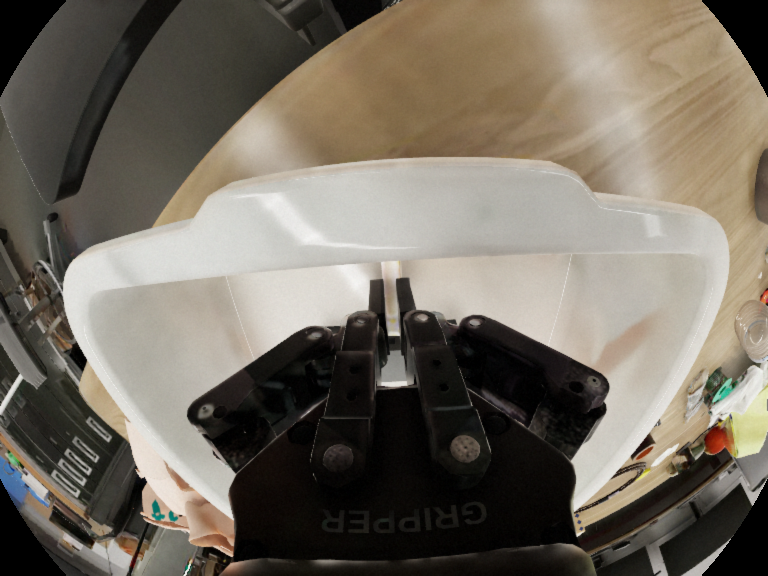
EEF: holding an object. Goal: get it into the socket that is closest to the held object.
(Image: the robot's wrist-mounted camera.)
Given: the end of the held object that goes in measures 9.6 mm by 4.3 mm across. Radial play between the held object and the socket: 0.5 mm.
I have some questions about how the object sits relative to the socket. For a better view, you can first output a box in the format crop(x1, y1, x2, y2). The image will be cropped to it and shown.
crop(340, 270, 440, 370)
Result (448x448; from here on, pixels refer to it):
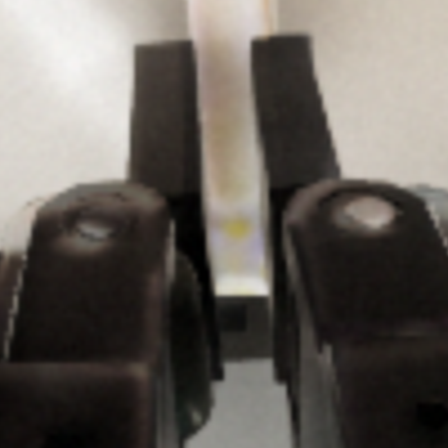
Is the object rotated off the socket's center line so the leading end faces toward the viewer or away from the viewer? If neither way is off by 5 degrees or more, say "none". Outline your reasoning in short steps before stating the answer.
Leading end at (250, 288)
30 mm back along its center line: (233, 71)
If it were straight, that would be at (234, 74)
The difference has a component of 2.9 px away from the viewer
At about 4.15 px/mm, that's 2.9 / 4.15 = 0.7 mm
Its back end leans asin(0.7 / 30) = 1° that way, so its leading end points toward the viewer
Answer: none
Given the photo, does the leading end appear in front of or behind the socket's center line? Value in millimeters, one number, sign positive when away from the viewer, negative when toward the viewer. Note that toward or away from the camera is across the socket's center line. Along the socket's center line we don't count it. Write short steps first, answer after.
Leading end at (250, 288), socket at (203, 320)
Gap along the axis ≈ 3.0 mm
Pushed straight in, it lands at (252, 306)
Its miss has a component of 9.4 px away from the viewer
Scale that way ≈ 4.93 px/mm
Offset = 9.4 / 4.93 = 1.9 mm
Answer: 1.9
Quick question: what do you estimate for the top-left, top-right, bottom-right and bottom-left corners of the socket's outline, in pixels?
(162, 309), (246, 304), (246, 331), (160, 336)
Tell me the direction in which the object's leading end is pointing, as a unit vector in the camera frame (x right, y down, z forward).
[0.08, 0.89, 0.45]
